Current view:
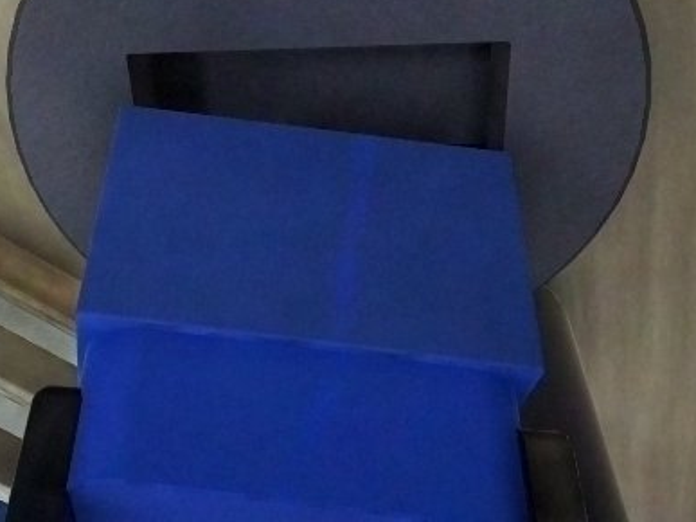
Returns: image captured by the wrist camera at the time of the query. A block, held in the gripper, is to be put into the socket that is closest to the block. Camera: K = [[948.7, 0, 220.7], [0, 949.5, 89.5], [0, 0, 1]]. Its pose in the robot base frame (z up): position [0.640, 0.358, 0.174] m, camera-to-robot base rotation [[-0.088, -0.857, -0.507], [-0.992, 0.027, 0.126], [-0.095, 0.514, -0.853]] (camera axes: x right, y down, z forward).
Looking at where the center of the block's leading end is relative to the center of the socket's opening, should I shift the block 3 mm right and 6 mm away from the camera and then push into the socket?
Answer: No. That move goes the wrong way. Swing the block's back end 15 degrees towards the camera, pivoting on its leading end. Turn it 11 degrees counterclockwise, as seen from its back end. Move the block 3 mm right and 6 mm towards the camera. Then slide it straight in.
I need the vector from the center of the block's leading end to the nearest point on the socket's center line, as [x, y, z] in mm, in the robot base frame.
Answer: [5.6, -2.9, 0.0]
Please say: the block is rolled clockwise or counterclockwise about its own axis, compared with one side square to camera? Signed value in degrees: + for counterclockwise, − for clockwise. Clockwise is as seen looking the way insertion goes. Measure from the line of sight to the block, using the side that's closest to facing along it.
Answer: -7
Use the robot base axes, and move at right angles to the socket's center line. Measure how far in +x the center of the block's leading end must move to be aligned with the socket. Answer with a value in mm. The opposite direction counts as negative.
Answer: 6
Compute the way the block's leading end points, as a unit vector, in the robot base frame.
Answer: [0.25, -0.02, -0.97]
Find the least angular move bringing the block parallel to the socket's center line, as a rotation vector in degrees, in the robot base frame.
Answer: [1, 15, 0]
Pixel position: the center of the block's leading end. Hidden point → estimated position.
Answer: (301, 188)
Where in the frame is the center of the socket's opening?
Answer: (317, 128)
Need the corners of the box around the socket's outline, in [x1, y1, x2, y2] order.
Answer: [125, 41, 511, 204]
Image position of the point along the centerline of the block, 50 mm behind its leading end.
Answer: (291, 482)
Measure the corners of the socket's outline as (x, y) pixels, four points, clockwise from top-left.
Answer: (125, 53), (511, 41), (499, 200), (149, 204)
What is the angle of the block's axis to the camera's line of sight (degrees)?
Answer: 51 degrees
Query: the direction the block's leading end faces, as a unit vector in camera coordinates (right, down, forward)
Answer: [0.08, -0.71, 0.70]
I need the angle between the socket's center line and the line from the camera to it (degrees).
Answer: 33 degrees
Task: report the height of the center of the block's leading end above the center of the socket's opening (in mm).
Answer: 10 mm
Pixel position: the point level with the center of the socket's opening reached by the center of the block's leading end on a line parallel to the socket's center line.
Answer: (302, 155)
